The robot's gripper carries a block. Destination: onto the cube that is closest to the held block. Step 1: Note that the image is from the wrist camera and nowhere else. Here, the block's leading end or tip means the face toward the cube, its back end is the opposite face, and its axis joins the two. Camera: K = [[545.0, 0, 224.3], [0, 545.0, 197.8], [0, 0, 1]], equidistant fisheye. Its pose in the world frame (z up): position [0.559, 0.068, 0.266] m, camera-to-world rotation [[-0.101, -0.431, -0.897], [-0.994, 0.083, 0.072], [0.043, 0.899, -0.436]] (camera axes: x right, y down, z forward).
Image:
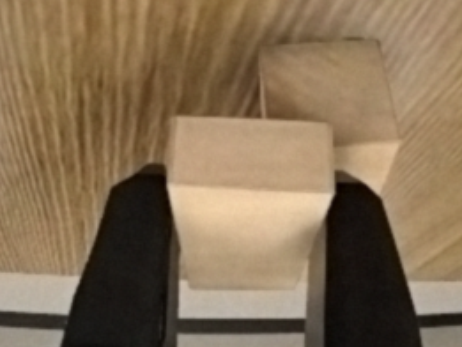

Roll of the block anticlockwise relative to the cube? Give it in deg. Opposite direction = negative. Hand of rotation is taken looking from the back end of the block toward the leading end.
-4.6
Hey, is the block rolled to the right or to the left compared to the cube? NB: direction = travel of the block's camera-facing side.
Right
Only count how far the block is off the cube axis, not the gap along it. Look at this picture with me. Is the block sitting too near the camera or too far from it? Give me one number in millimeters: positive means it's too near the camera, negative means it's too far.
+5.8 mm
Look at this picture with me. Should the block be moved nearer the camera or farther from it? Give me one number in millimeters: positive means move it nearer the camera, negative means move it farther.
-5.8 mm
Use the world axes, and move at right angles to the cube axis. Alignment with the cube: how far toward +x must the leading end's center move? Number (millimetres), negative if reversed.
-4.7
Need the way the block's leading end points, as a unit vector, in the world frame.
[0.00, -0.07, -1.00]
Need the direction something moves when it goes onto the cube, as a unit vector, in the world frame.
[0.00, 0.00, -1.00]
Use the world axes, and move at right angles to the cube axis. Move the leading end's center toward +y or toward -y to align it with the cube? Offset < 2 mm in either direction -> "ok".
-y
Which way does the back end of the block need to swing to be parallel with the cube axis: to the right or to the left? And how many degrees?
4.0 degrees right
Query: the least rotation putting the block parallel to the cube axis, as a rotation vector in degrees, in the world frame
[4, 0, 0]
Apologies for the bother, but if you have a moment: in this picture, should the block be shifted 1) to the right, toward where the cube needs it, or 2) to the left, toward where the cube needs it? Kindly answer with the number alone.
1
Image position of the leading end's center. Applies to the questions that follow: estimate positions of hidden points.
x=246, y=192
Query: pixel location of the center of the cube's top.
x=330, y=178
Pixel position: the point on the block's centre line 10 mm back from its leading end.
x=245, y=233
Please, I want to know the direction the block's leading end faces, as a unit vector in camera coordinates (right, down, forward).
[0.03, -0.90, 0.43]
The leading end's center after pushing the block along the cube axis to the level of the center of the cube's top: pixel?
x=245, y=176
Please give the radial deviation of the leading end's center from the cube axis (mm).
20.5
